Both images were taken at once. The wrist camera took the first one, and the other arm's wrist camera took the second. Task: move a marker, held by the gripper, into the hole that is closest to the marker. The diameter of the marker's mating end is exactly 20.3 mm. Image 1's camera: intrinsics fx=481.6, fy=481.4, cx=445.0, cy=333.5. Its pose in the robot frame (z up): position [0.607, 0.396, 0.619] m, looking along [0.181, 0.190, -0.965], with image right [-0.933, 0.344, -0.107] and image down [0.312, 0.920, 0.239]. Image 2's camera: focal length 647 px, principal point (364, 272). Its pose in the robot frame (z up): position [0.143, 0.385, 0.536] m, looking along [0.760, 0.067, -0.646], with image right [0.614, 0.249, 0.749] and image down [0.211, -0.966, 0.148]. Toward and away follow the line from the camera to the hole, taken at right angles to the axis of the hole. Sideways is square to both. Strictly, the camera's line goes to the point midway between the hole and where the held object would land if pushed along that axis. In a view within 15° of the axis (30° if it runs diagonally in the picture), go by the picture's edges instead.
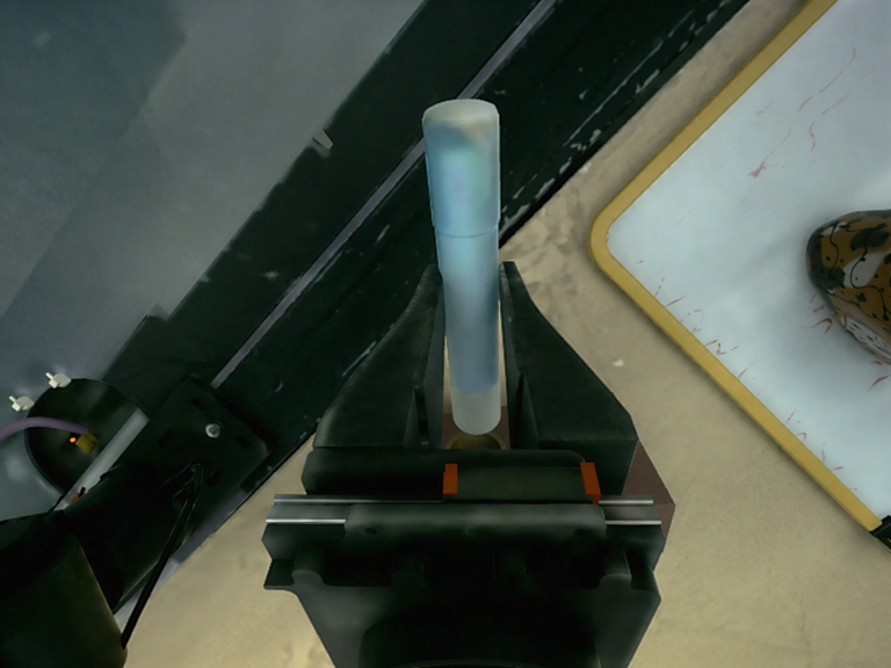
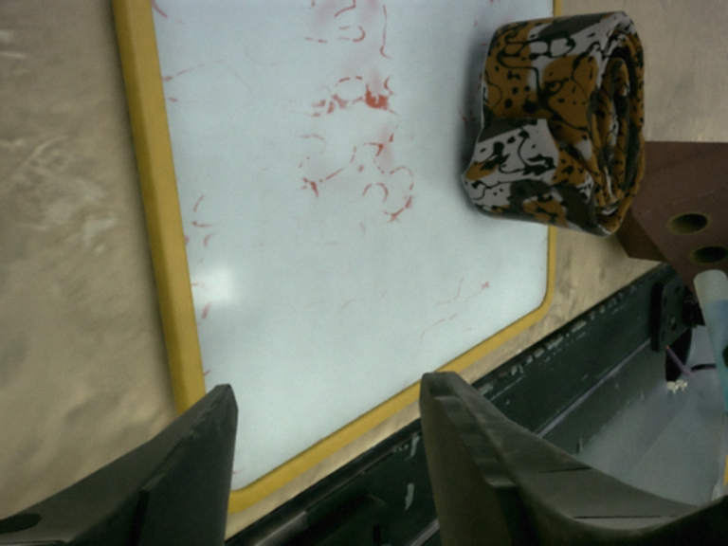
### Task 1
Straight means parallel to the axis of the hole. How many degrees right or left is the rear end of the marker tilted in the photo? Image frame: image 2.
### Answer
4.1° right.
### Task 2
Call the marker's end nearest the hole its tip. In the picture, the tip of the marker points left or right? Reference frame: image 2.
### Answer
left
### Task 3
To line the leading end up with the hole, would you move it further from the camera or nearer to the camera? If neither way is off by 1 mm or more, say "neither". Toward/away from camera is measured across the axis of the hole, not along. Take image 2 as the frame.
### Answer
further
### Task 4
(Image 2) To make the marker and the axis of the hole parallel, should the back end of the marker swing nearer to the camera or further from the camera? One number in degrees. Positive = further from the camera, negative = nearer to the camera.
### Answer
1.9
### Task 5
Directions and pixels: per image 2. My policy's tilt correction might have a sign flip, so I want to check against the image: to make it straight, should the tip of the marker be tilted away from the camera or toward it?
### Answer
The tip should be tilted toward the camera.
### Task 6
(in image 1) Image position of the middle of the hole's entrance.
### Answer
(475, 451)
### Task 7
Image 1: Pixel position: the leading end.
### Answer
(476, 417)
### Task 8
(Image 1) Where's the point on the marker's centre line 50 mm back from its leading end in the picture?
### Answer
(471, 328)
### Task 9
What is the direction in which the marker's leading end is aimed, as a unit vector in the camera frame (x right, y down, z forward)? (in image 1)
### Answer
[0.08, 0.77, 0.63]
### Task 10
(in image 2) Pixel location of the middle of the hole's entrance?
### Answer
(709, 254)
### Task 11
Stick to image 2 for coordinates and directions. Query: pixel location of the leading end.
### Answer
(709, 276)
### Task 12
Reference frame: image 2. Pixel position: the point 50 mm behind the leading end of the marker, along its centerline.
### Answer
(726, 339)
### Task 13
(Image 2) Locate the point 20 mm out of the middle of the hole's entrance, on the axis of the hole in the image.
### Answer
(713, 278)
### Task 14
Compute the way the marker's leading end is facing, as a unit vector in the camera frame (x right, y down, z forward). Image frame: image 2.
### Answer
[0.07, -0.83, 0.55]
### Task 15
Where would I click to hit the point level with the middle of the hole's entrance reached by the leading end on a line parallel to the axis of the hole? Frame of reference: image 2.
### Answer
(705, 254)
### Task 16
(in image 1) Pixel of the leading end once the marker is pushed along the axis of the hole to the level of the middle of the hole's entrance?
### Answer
(479, 447)
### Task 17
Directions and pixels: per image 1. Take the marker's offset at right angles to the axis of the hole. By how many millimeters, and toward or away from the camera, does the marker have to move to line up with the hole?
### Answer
2 mm toward the camera.
